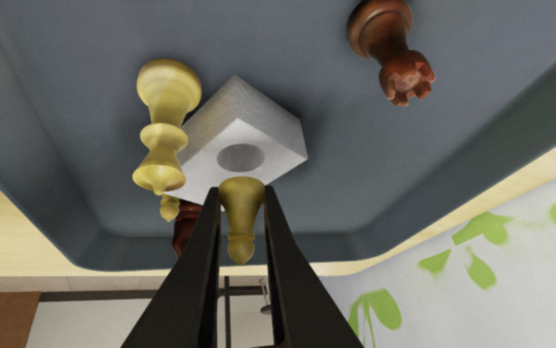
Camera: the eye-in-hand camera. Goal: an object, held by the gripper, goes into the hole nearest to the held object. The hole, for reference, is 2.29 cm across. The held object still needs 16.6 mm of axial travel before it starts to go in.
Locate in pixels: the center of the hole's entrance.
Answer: (241, 158)
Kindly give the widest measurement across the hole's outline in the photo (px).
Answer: 48 px
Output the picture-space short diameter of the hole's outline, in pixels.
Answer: 28 px
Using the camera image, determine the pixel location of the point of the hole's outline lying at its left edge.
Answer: (216, 160)
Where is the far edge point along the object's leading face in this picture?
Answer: (243, 200)
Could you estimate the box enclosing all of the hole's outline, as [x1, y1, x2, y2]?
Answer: [216, 143, 264, 172]
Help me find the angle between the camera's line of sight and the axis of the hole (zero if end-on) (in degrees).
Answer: 54 degrees
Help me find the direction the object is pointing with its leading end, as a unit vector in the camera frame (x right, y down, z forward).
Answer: [-0.05, -0.83, 0.56]
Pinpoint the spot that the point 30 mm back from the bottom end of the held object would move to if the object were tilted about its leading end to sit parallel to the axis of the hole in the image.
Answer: (246, 254)
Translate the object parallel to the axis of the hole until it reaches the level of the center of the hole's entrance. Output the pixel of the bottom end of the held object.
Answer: (240, 158)
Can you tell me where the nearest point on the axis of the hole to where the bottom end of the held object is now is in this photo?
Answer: (243, 188)
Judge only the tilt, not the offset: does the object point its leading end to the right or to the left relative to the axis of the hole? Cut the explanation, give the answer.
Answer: right
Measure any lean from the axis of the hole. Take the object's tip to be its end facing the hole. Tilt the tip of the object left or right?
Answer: Left
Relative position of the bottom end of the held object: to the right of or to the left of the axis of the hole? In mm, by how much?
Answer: left, 0.3 mm
